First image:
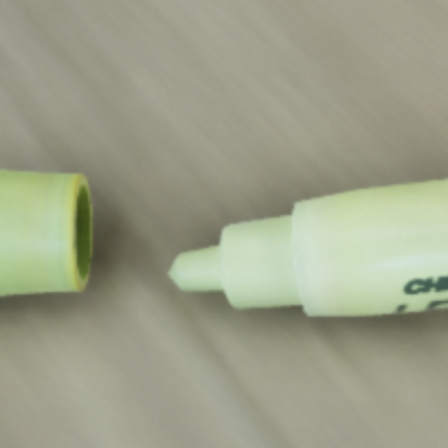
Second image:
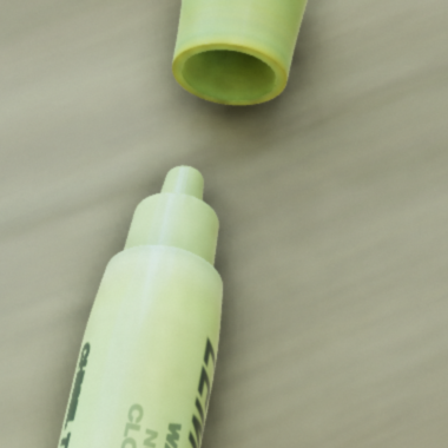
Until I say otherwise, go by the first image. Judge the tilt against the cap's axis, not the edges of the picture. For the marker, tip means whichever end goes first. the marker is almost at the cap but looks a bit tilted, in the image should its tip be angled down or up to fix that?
its tip should be angled up.
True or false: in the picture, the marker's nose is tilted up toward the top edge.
False
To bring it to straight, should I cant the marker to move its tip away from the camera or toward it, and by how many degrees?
Tip toward the camera, 12°
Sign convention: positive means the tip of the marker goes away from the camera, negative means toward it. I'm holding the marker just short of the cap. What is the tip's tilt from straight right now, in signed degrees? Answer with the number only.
12
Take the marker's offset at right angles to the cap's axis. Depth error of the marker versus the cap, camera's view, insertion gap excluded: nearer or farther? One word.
farther
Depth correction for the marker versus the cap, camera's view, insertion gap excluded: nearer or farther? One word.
nearer
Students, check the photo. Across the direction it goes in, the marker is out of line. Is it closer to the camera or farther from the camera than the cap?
Farther
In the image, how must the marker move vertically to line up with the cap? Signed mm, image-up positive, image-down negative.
+5.8 mm
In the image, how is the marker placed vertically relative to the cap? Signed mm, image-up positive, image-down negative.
-5.8 mm
